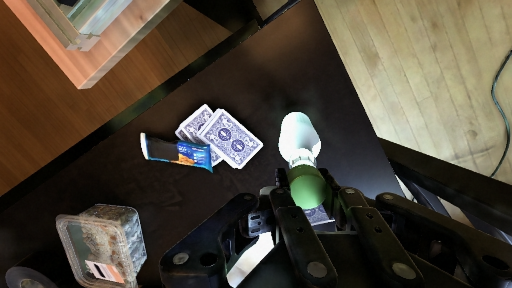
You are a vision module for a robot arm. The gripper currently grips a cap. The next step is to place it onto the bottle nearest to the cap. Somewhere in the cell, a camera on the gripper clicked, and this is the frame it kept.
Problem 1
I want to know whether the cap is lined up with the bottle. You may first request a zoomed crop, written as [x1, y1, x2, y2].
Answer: [250, 110, 350, 210]
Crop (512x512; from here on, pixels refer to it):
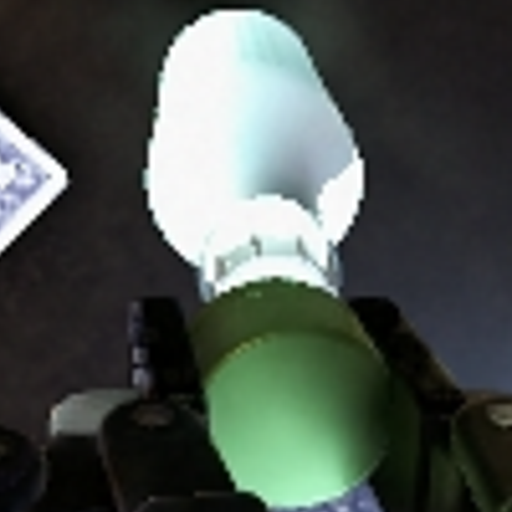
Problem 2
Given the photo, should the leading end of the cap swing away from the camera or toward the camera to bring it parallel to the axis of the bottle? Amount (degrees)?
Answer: toward, 1°
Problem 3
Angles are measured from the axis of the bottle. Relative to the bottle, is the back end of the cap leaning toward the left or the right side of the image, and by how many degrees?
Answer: Toward the right side, 7 degrees
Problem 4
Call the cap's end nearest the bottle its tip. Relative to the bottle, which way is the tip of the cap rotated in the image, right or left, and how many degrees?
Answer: Left, 7 degrees
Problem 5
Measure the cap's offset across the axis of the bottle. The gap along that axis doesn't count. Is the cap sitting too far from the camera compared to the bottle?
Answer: No
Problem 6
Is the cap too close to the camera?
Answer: Yes.
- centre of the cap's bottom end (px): (271, 364)
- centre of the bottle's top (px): (273, 311)
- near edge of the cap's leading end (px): (257, 277)
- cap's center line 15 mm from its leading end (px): (292, 417)
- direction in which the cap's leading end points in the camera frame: [0.03, -0.29, 0.96]
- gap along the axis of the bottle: 31.6 mm
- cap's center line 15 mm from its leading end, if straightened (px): (280, 421)
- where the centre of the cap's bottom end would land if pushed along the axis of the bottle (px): (258, 273)
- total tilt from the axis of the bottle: 7°
